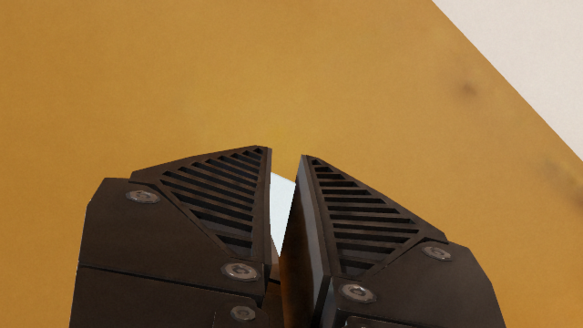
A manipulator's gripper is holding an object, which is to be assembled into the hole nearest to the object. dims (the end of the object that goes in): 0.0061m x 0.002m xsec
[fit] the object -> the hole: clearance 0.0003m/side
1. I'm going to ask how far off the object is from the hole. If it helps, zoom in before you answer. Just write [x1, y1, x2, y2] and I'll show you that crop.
[230, 120, 400, 290]
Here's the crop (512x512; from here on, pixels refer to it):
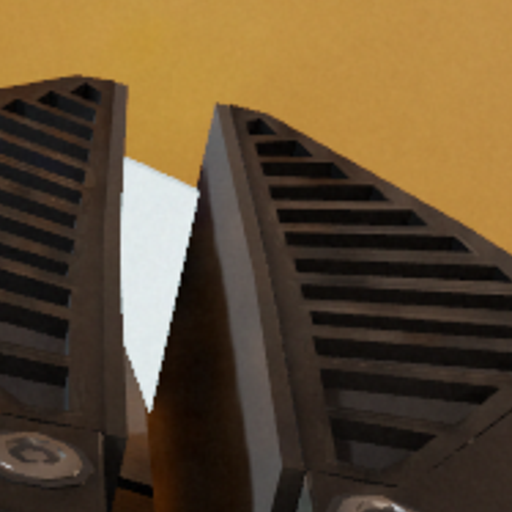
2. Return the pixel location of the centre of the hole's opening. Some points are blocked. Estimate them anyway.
(130, 485)
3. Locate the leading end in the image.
(155, 422)
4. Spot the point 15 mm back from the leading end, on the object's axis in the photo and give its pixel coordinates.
(139, 246)
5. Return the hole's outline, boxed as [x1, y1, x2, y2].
[91, 468, 169, 503]
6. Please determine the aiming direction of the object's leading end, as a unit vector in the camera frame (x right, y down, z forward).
[0.09, 0.97, 0.22]
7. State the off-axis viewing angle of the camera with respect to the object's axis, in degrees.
69
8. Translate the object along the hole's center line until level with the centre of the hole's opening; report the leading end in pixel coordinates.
(133, 486)
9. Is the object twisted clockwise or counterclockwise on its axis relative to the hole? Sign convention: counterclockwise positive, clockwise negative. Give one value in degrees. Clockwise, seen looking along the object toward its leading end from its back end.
1
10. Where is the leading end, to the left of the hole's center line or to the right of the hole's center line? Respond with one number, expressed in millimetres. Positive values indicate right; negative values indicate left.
0.3
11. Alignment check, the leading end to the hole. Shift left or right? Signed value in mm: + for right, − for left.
-0.3
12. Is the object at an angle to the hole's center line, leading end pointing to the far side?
yes
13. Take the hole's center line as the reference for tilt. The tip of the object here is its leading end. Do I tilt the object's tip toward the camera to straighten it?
Yes.
